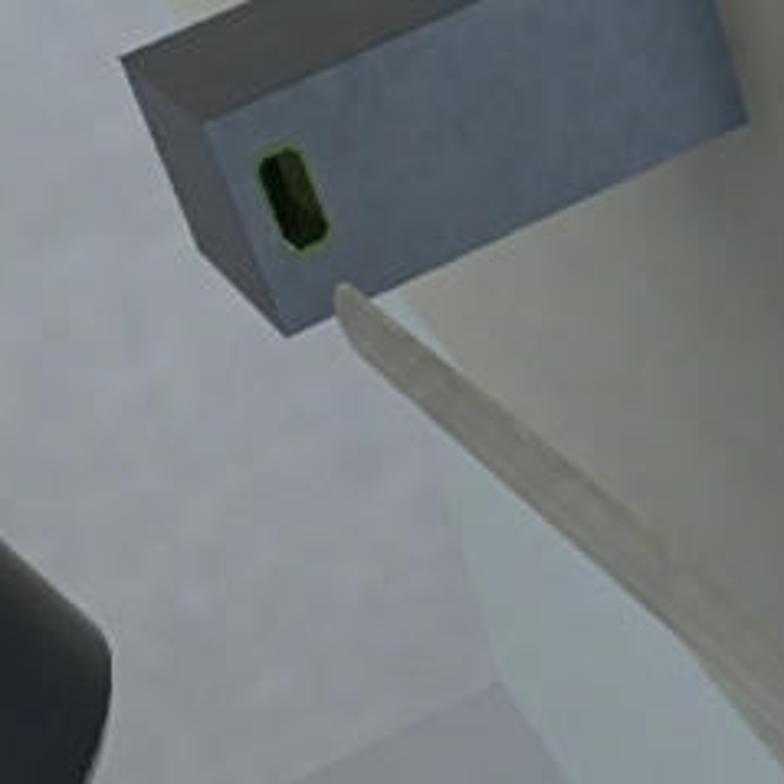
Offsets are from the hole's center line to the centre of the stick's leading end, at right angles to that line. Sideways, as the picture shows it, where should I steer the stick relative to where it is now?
Further right
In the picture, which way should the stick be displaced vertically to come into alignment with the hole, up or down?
Up
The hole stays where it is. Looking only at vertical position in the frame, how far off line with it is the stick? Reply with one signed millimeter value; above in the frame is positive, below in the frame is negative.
-4.2 mm
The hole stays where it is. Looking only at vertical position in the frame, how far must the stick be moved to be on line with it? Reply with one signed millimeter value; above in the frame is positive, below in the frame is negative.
+4.2 mm
